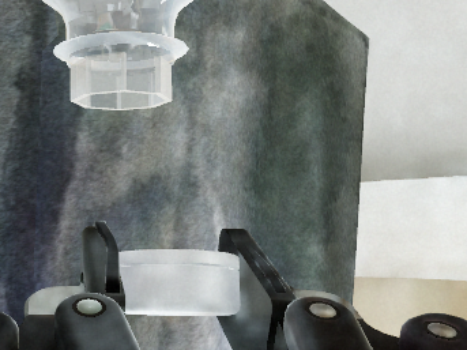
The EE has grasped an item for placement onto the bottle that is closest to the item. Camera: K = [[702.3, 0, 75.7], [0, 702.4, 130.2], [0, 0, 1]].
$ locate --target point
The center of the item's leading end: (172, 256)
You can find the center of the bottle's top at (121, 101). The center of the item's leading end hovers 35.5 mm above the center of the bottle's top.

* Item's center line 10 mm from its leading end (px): (173, 303)
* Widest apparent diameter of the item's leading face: 131 px
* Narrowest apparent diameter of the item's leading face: 14 px
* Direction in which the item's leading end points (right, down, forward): [0.02, -0.96, 0.28]
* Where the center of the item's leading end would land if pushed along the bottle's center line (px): (168, 99)
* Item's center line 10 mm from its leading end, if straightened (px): (173, 303)
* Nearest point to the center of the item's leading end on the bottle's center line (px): (123, 256)

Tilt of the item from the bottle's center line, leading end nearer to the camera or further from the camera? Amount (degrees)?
7° further

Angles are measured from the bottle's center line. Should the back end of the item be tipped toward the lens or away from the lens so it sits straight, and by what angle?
Away from the lens, 7°
